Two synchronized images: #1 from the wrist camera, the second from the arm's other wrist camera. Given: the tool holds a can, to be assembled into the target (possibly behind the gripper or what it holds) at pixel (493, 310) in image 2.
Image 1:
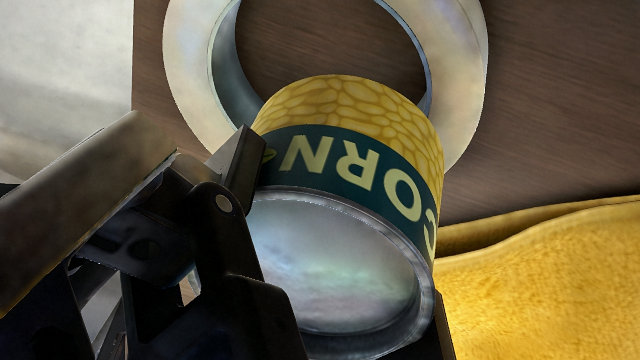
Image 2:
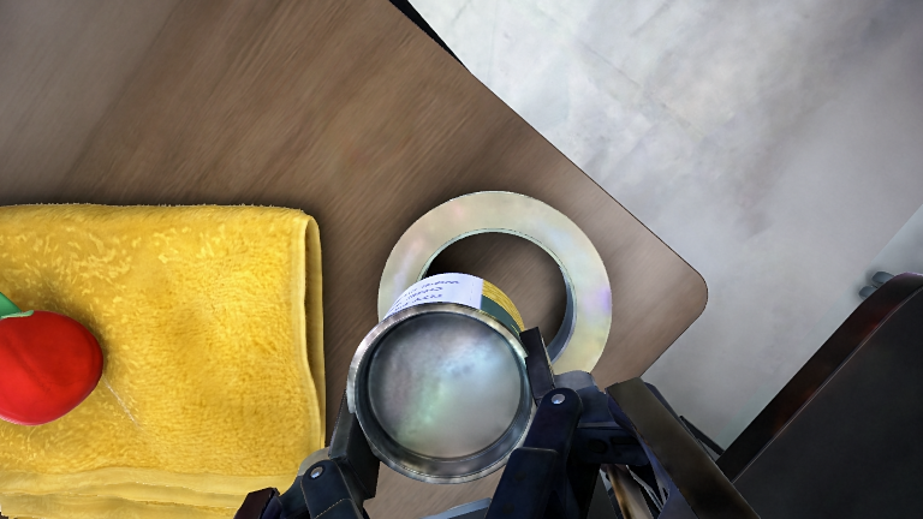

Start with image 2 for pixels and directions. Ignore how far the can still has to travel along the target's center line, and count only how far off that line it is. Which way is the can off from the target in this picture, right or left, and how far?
Left, 16.5 mm

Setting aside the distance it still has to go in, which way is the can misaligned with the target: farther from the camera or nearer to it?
Farther
